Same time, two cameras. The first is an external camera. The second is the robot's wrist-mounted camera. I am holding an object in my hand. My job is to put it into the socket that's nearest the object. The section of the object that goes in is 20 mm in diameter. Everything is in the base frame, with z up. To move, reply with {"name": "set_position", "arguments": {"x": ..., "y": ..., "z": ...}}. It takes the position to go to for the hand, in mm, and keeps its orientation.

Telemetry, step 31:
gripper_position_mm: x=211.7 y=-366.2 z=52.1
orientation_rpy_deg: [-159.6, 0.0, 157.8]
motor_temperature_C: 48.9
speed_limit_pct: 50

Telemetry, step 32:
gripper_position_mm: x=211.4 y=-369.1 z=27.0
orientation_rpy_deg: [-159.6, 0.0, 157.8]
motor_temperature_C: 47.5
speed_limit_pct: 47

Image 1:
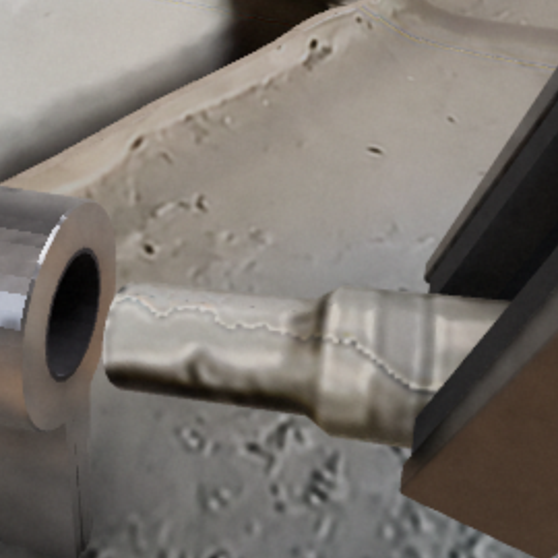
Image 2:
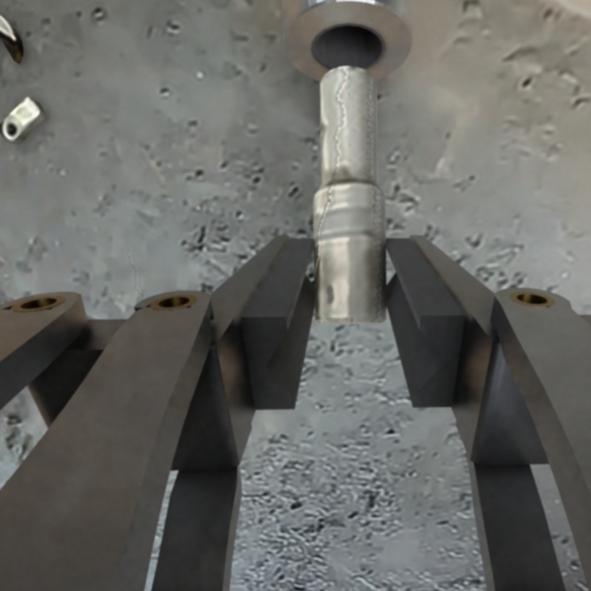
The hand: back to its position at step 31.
{"name": "set_position", "arguments": {"x": 211.7, "y": -366.2, "z": 52.1}}
